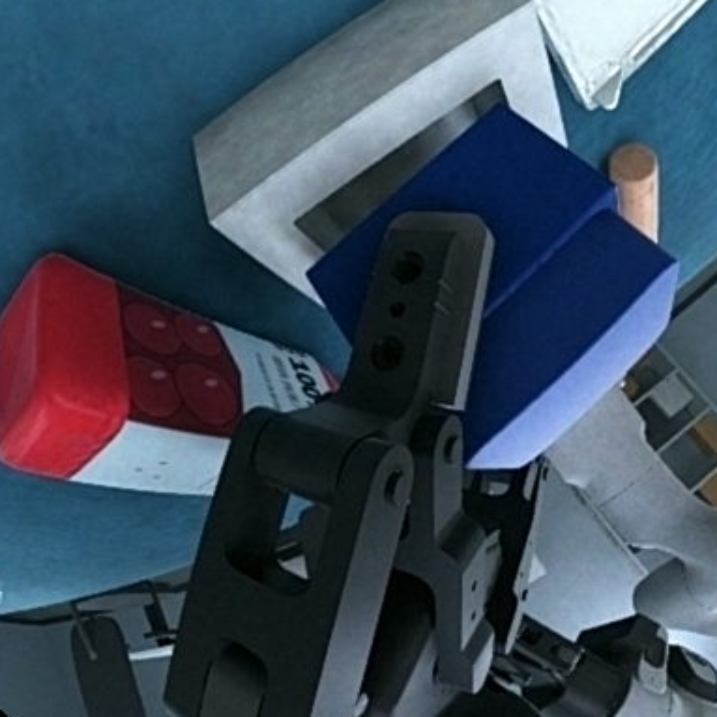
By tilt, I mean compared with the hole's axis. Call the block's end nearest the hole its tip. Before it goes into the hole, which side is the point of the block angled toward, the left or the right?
It's angled toward the left.
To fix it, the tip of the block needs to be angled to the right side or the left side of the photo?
It needs to be angled to the right side.
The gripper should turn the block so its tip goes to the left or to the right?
So the tip goes to the right.
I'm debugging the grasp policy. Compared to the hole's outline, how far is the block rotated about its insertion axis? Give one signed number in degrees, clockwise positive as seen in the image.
-2°
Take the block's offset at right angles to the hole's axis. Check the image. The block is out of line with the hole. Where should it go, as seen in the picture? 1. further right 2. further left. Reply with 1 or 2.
1
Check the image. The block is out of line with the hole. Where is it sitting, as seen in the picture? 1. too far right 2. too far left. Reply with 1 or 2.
2
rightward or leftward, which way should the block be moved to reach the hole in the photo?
rightward
